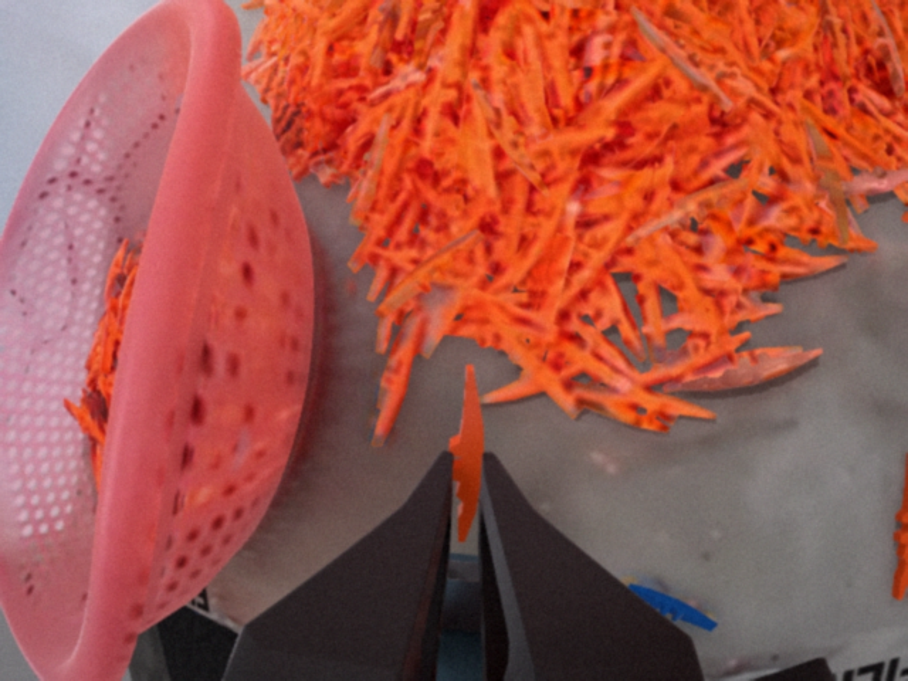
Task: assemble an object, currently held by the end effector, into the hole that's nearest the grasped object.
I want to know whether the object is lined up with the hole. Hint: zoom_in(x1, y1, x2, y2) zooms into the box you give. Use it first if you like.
zoom_in(350, 410, 540, 600)
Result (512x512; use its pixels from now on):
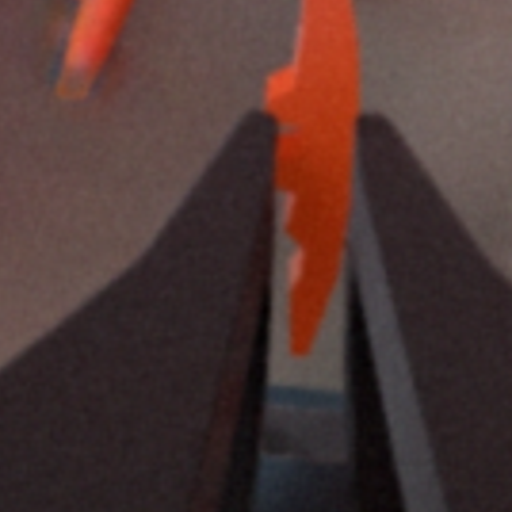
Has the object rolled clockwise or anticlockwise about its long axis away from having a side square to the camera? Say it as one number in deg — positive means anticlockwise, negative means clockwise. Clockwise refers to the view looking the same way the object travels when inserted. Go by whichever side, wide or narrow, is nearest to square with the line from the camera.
2
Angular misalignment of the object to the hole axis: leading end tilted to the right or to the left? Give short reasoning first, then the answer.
Leading end at x=300, y=340
30 mm back along its center line: x=319, y=76
If it were straight, that would be at x=343, y=79
The difference has a component of 24.2 px to the left
At about 11.0 px/mm, that's 24.2 / 11.0 = 2.2 mm
Its rear end leans asin(2.2 / 30) = 4° that way, so its leading end points to the right
Final answer: Right
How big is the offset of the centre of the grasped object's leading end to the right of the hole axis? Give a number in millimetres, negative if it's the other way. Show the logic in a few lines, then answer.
Leading end at x=300, y=340, hole at x=314, y=434
Gap along the axis ≈ 12.6 mm
Pushed straight in, it lands at x=284, y=431
Its miss has a component of 29.9 px to the left
Scale that way ≈ 9.43 px/mm
Offset = 29.9 / 9.43 = 3.2 mm
Final answer: -3.2
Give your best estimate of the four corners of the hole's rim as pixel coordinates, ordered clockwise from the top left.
x=264, y=406, x=364, y=416, x=365, y=463, x=261, y=453
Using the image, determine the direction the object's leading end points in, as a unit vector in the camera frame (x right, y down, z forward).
[-0.05, 0.98, 0.22]
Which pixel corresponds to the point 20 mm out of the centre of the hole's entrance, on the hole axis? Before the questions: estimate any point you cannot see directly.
x=342, y=286
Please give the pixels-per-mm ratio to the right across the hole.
9.4
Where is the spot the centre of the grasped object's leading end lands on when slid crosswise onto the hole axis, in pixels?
x=331, y=344
